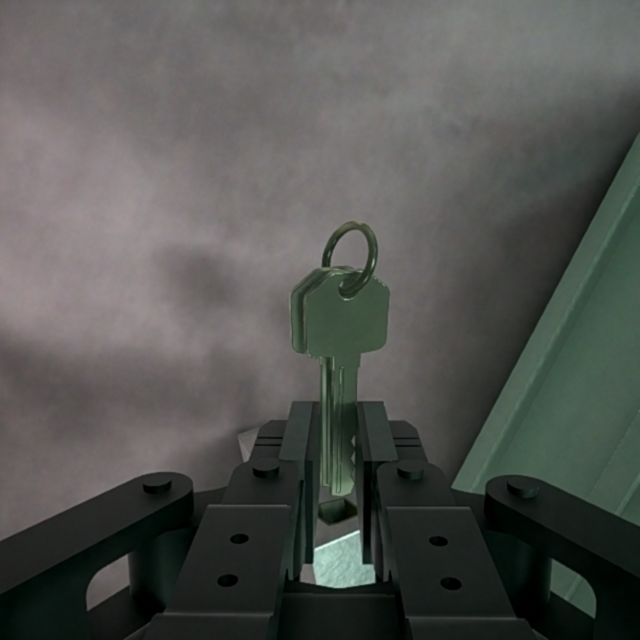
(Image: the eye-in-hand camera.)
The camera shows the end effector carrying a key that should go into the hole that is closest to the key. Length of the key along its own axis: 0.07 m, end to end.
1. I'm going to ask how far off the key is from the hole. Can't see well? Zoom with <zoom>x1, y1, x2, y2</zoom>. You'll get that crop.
<zoom>280, 400, 450, 570</zoom>
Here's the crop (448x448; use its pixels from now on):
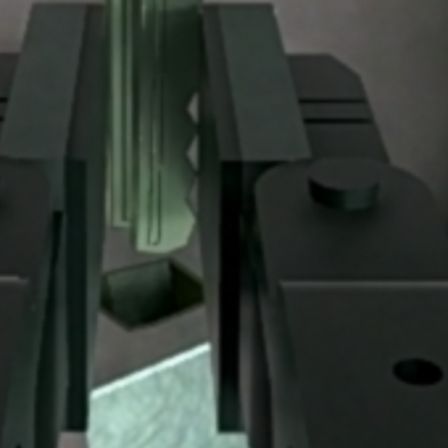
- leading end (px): [147, 238]
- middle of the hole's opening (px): [146, 291]
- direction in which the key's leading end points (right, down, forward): [0.00, 0.92, 0.38]
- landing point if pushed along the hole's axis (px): [158, 305]
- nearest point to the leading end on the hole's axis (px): [134, 225]

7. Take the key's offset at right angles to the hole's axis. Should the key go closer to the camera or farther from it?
Farther

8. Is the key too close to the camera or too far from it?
Too close

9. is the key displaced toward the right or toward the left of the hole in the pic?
toward the right

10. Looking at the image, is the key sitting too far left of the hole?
No

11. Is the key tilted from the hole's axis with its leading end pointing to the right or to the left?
left

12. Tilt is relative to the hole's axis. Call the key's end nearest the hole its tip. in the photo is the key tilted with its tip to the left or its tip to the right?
left
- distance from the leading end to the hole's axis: 2.6 mm
